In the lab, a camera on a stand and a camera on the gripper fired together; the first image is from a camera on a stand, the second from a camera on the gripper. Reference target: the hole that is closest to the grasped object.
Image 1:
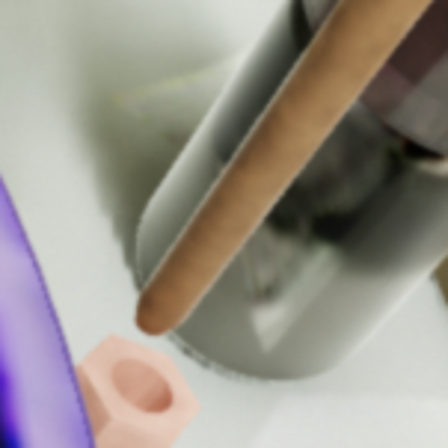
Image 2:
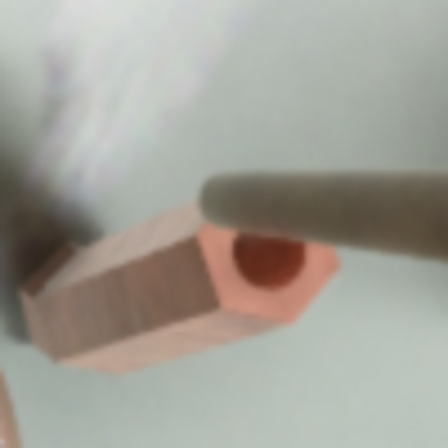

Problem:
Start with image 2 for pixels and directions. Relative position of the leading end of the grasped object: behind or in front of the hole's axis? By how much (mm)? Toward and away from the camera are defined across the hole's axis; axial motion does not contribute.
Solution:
in front, 2.6 mm
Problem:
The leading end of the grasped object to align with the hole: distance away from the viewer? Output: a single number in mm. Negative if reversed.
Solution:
2.6
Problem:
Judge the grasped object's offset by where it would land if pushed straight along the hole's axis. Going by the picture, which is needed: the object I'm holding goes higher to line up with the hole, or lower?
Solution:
lower
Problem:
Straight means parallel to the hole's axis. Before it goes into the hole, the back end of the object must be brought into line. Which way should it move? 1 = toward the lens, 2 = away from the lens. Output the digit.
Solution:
2
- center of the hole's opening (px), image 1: (142, 385)
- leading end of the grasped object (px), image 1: (150, 323)
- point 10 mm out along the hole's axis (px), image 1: (221, 296)
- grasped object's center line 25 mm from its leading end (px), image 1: (317, 94)
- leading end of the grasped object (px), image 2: (218, 199)
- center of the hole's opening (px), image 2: (269, 251)
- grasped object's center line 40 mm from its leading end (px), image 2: (438, 214)
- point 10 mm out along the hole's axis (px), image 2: (320, 232)
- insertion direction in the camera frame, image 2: [-0.50, 0.18, 0.85]
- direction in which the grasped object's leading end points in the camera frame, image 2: [-0.49, 0.02, 0.87]
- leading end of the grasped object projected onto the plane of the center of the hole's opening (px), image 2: (211, 202)
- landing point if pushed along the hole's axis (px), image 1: (138, 337)
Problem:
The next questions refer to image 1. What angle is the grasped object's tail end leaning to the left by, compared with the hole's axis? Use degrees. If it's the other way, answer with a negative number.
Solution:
4
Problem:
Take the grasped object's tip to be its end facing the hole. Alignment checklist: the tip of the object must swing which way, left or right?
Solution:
left
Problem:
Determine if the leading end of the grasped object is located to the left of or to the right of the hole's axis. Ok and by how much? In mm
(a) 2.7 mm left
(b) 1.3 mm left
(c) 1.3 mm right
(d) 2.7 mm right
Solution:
a
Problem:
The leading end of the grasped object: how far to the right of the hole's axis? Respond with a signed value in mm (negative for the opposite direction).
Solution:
-2.7
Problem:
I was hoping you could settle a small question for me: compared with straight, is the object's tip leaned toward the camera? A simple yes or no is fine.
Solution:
No
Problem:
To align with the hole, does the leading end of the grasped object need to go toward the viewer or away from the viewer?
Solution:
toward
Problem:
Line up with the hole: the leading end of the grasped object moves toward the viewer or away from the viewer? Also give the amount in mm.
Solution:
toward, 4.4 mm
